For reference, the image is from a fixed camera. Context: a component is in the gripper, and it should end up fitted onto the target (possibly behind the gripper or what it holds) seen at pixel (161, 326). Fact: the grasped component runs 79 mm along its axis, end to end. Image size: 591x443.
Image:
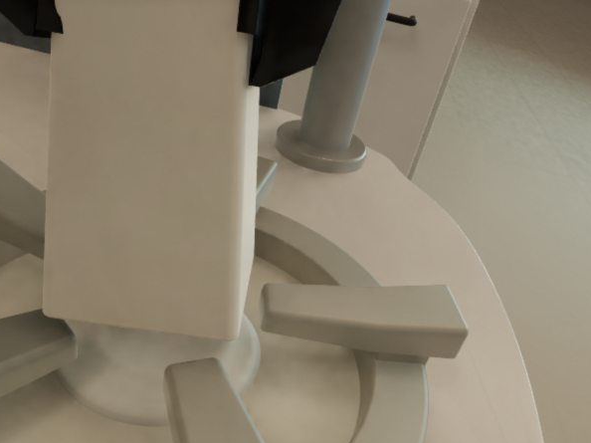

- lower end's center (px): [161, 281]
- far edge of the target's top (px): [164, 279]
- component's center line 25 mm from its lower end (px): [165, 167]
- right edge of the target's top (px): [235, 331]
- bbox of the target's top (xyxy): [82, 279, 233, 382]
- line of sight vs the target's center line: 46 deg
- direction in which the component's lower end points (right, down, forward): [-0.14, 0.85, 0.51]
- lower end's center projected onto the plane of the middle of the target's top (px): [156, 339]

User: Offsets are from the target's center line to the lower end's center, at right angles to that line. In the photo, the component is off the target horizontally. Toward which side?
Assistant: The left side

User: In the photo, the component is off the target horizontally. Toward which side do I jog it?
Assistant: The right side

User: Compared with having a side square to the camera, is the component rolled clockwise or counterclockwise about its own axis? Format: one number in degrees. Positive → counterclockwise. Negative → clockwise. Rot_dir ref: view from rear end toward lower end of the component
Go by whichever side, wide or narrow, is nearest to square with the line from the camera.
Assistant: -12

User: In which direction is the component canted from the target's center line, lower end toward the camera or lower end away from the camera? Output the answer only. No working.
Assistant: toward

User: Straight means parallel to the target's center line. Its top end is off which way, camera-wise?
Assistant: Away from the camera.

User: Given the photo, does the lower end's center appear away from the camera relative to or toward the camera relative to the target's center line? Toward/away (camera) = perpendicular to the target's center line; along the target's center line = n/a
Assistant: toward

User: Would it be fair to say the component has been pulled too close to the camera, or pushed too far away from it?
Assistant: pulled
